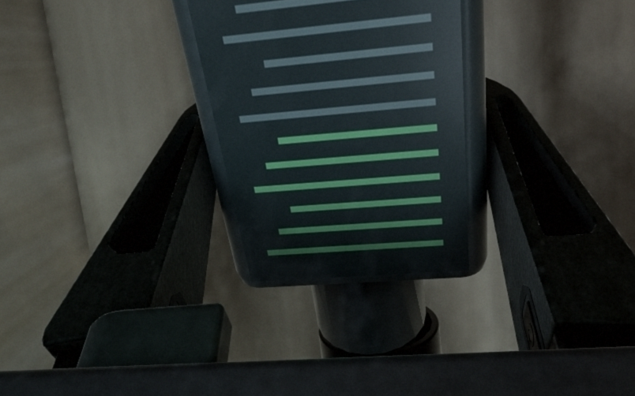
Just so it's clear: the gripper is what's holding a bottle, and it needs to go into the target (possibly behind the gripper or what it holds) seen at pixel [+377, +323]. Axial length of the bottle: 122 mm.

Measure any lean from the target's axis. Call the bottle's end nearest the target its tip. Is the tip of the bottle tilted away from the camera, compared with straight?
Yes
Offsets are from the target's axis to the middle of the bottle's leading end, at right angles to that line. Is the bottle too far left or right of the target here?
left
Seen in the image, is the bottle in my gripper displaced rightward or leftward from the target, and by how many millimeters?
Leftward, 1.7 mm
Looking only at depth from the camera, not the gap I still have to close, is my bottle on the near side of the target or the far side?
It's on the near side.
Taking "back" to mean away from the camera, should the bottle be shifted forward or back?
back
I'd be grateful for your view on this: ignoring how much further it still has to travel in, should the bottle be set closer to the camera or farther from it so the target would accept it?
farther
